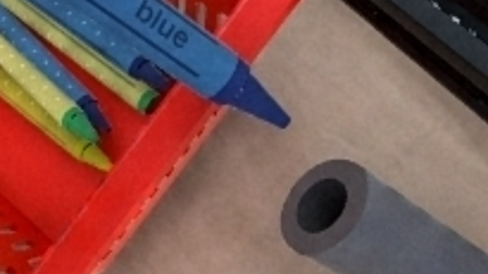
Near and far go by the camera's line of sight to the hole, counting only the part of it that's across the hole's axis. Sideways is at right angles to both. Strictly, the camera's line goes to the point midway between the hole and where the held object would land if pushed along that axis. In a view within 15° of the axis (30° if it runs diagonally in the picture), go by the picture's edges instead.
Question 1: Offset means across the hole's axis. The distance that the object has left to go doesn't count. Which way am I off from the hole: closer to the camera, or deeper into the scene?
Deeper into the scene.
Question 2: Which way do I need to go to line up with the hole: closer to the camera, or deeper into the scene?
Closer to the camera.
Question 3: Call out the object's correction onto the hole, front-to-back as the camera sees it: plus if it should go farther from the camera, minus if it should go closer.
-5.4 mm
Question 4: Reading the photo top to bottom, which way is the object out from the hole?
Toward the top
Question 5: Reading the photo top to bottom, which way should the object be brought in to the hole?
Toward the bottom
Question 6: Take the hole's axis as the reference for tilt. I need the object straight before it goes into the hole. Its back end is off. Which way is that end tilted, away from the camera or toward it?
Away from the camera.
